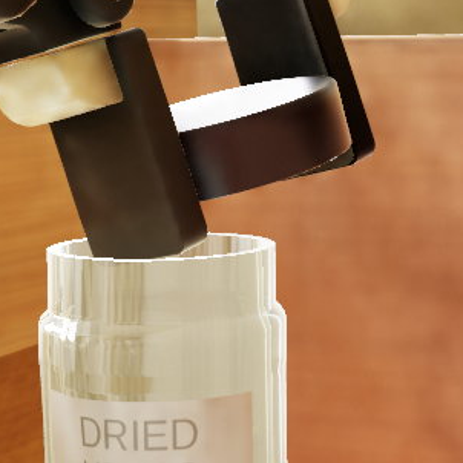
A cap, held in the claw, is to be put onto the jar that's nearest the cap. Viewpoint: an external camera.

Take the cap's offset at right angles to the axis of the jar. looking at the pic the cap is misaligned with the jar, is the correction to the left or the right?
to the left
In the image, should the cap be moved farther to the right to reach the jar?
No
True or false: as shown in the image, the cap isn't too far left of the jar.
True
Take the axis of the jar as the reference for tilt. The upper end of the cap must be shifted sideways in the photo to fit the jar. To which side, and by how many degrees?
Right, 13°
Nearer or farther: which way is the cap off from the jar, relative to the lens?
Farther
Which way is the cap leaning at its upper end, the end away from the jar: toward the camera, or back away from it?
Toward the camera
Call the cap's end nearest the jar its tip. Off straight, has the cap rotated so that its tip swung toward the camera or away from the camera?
Away from the camera
